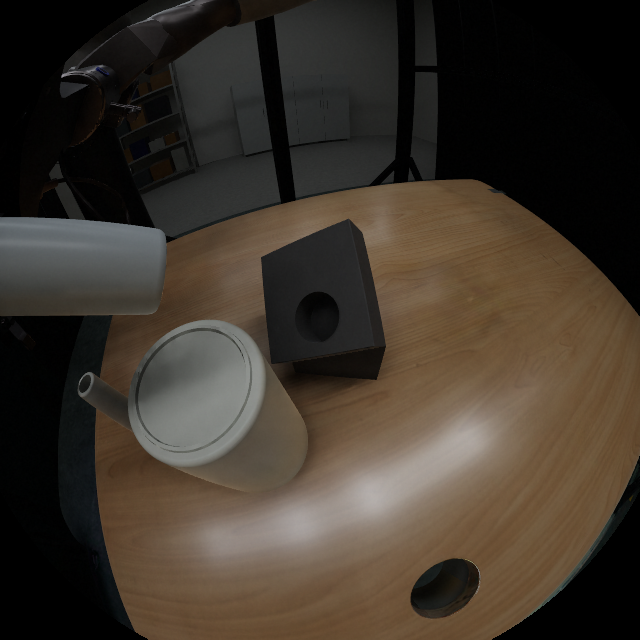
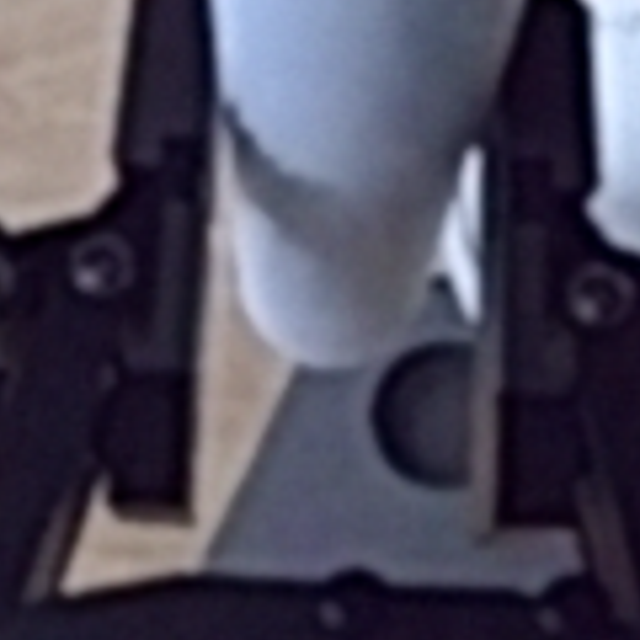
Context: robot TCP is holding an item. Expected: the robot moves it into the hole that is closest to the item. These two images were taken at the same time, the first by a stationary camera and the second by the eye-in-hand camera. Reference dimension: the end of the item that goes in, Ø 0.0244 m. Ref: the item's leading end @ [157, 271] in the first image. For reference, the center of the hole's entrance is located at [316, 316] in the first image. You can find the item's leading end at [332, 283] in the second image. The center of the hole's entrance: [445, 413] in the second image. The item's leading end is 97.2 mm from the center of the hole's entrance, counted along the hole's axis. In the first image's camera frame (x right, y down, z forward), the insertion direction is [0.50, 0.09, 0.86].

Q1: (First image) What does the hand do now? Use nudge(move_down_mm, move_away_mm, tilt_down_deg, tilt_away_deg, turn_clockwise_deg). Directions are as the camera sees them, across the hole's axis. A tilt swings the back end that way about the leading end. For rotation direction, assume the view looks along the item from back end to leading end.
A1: nudge(4.3, 4.6, -8, -8, 0)
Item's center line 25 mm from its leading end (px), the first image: [74, 267]
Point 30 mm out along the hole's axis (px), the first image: [284, 310]
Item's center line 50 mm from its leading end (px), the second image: [346, 163]
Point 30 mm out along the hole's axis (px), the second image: [429, 383]
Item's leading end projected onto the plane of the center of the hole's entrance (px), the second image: [413, 412]
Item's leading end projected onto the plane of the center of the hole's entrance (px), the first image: [324, 311]
